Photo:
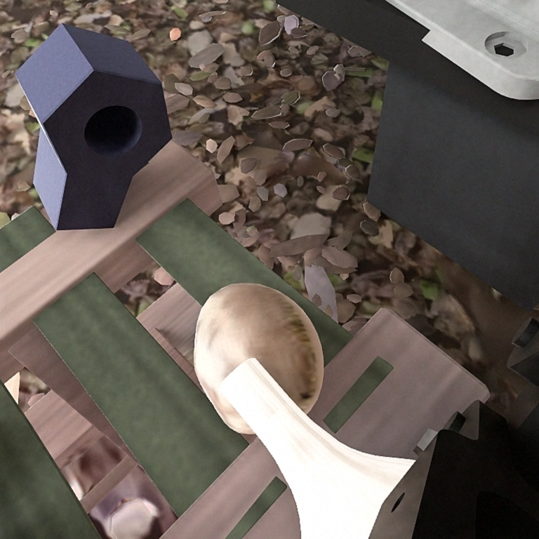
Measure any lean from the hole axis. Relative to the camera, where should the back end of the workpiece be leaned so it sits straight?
Toward the camera

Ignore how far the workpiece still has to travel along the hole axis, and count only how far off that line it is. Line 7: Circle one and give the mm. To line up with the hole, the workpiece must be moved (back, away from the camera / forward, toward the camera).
Forward, toward the camera, 2.9 mm

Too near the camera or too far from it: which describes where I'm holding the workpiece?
Too far from it.

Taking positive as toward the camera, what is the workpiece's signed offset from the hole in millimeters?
-2.9 mm

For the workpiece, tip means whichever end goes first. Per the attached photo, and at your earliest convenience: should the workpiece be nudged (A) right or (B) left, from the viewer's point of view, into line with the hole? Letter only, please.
A

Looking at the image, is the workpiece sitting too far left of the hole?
Yes

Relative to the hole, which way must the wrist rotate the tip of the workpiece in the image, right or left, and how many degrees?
Right, 8.8 degrees

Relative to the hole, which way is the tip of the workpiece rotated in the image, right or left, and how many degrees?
Left, 8.8 degrees

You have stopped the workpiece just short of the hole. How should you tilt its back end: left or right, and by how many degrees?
Left, 8.8°
